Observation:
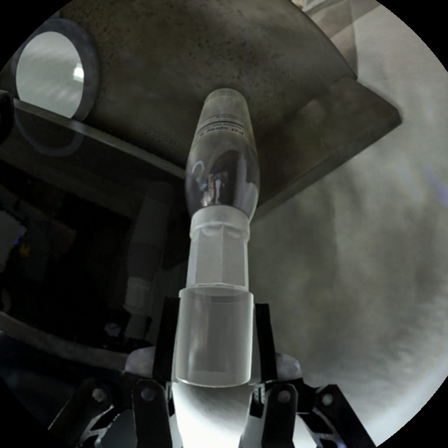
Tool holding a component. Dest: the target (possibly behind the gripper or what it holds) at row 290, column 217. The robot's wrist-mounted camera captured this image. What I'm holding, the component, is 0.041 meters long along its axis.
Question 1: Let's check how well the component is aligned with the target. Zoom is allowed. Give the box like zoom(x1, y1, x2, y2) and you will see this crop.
zoom(150, 250, 300, 400)
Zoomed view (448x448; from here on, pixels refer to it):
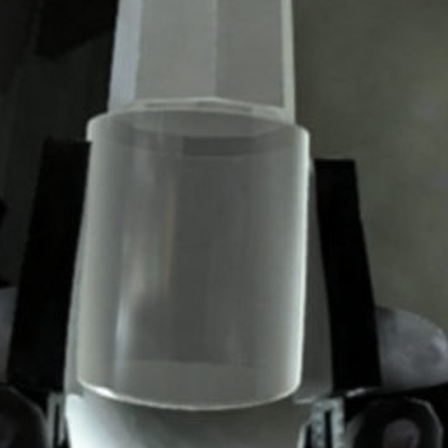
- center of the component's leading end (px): (197, 137)
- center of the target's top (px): (202, 120)
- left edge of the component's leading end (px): (89, 129)
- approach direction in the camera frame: [0.02, -0.84, 0.54]
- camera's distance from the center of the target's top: 9.1 cm
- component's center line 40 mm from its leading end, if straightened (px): (190, 377)
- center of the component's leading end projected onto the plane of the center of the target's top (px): (198, 124)
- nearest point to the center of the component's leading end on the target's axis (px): (201, 134)
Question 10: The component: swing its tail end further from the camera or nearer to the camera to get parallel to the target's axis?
further
